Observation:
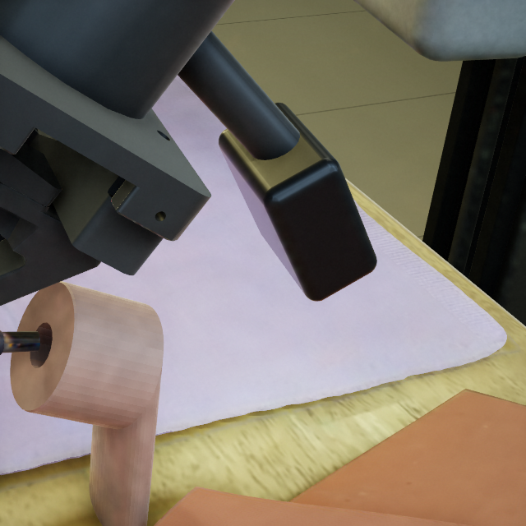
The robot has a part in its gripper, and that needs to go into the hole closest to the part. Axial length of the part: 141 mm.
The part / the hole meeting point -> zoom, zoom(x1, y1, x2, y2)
zoom(0, 290, 100, 390)
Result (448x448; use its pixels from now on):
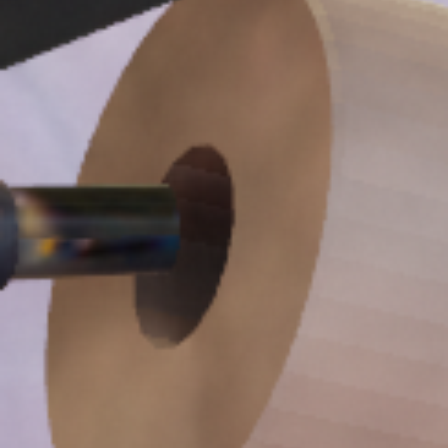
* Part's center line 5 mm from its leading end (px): (88, 229)
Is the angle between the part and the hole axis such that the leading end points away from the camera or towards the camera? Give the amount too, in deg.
Towards, 9 degrees
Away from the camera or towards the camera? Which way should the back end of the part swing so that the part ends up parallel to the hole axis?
Towards
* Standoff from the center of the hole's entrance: 3 mm
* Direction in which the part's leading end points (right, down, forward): [0.89, 0.02, 0.45]
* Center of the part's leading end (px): (167, 228)
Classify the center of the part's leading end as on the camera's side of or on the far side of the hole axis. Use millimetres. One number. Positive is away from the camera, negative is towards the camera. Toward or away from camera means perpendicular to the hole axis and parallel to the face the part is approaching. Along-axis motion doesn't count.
-3
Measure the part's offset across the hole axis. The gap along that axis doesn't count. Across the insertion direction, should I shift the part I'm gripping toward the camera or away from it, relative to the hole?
I should shift it away from the camera.
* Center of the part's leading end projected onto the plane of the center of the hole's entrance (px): (204, 237)
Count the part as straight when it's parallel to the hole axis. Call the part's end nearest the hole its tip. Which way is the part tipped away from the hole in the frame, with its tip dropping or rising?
rising
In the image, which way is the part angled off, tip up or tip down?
Tip up
